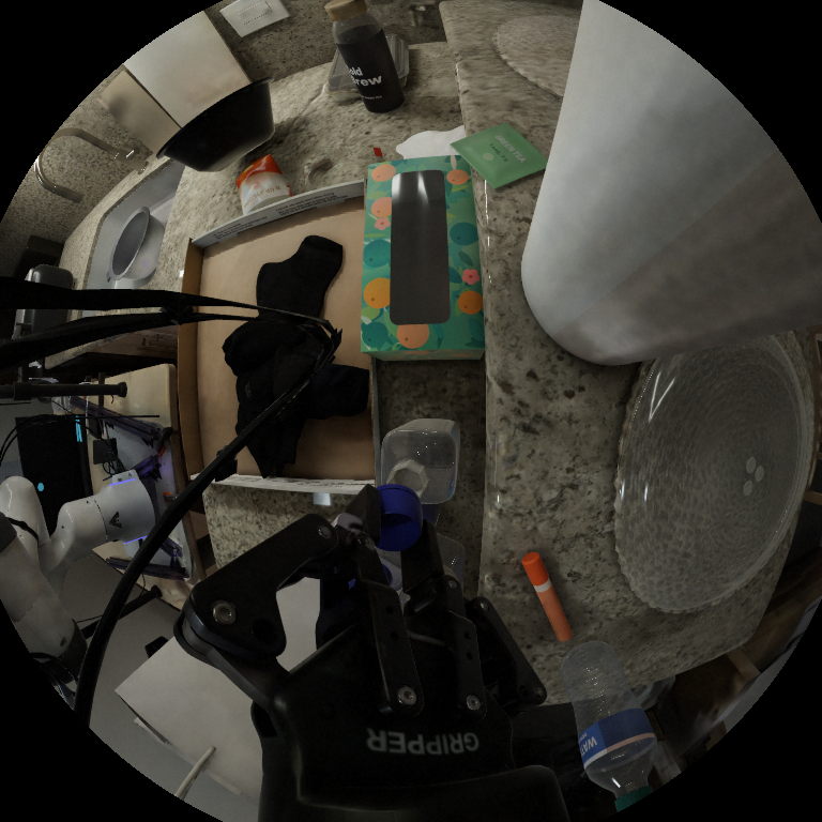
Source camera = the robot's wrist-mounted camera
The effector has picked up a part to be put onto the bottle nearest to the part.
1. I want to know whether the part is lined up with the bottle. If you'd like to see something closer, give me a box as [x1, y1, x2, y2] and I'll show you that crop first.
[330, 420, 450, 540]
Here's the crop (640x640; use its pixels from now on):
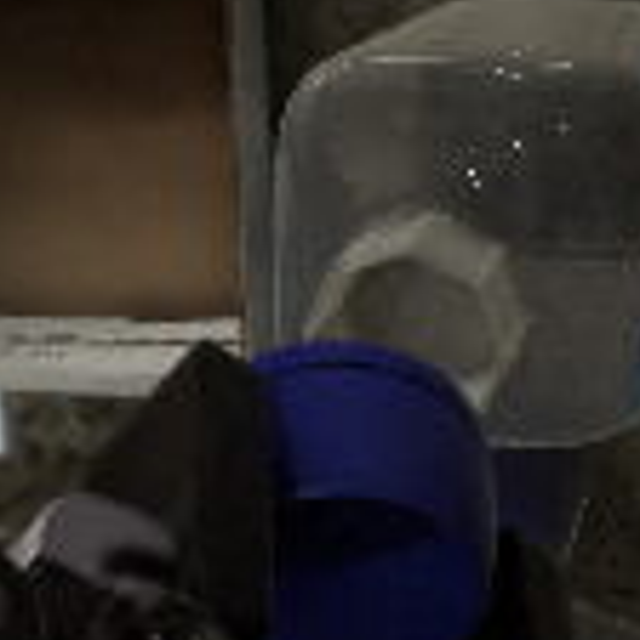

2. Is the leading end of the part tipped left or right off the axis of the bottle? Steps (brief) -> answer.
Leading end at (332, 465)
20 mm back along its center line: (341, 592)
If it were straight, that would be at (280, 540)
The difference has a component of 56.6 px right
At about 10.83 px/mm, that's 56.6 / 10.83 = 5.2 mm
Its rear end leans asin(5.2 / 20) = 15° that way, so its leading end points left
Answer: left

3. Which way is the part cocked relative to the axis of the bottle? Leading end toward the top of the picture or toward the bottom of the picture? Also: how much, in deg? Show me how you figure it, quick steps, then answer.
Leading end at (332, 465)
20 mm back along its center line: (341, 592)
If it were straight, that would be at (280, 540)
The difference has a component of 53.1 px toward the bottom of the picture
At about 9.83 px/mm, that's 53.1 / 9.83 = 5.4 mm
Its rear end leans asin(5.4 / 20) = 16° that way, so its leading end points toward the top of the picture
Answer: up, 16°

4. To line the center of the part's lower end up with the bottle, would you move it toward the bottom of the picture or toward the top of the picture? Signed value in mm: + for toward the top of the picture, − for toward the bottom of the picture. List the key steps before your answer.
Leading end at (332, 465), bottle at (405, 345)
Gap along the axis ≈ 36.5 mm
Pushed straight on, it lands at (403, 362)
Its miss has a component of 16.6 px toward the bottom of the picture
Scale that way ≈ 7.76 px/mm
Offset = 16.6 / 7.76 = 2.1 mm
Answer: +2.1

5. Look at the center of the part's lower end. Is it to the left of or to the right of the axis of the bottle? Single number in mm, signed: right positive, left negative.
-0.2
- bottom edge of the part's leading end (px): (333, 582)
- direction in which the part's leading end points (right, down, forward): [-0.09, -0.32, 0.94]
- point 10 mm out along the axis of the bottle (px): (388, 369)
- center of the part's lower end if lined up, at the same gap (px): (334, 445)
